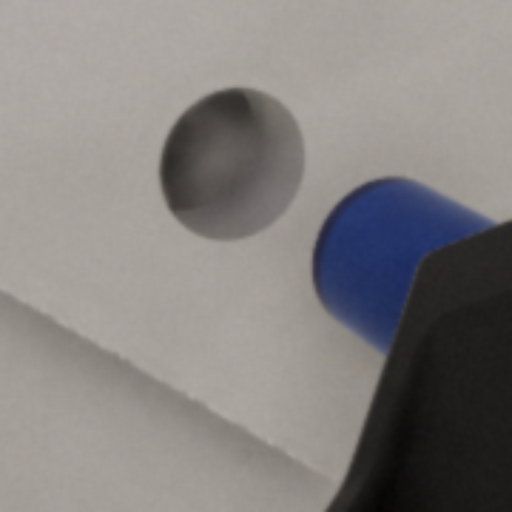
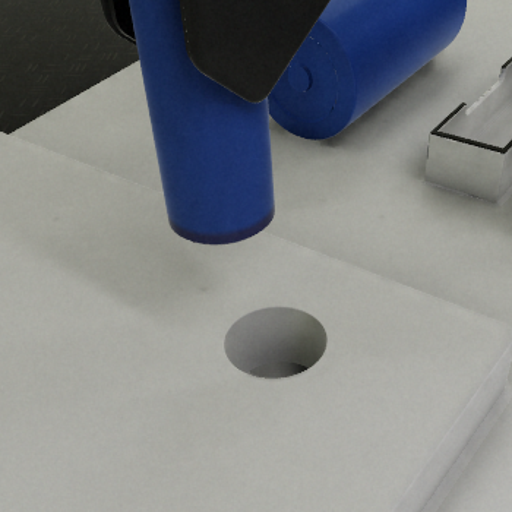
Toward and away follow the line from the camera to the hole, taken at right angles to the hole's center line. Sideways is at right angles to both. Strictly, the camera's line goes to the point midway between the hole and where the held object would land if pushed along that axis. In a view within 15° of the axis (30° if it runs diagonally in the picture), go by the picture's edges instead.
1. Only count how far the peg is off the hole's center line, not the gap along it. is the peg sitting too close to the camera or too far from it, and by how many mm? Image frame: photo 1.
too far from the camera, 8.1 mm

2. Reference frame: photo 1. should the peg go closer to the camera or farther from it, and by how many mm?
closer to the camera, 8.1 mm

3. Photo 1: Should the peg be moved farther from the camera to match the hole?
No
